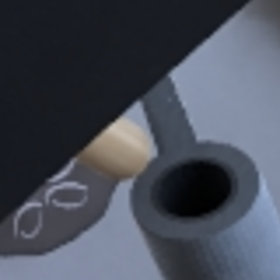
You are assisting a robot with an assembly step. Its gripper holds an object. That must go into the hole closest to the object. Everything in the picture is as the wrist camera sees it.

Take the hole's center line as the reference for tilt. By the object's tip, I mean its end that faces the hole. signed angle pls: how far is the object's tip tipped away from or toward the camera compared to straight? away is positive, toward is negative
+12.6°

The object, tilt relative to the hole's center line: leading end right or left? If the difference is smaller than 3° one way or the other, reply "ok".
Right

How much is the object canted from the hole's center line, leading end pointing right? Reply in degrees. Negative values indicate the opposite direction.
22.0

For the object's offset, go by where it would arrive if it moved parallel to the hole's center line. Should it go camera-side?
Yes.

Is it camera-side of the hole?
No.

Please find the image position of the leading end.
(128, 155)

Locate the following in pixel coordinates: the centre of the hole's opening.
(194, 189)

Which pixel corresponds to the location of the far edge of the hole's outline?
(182, 164)

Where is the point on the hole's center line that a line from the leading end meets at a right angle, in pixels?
(183, 165)

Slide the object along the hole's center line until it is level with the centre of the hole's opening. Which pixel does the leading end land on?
(139, 179)

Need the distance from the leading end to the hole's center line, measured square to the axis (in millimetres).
7 mm
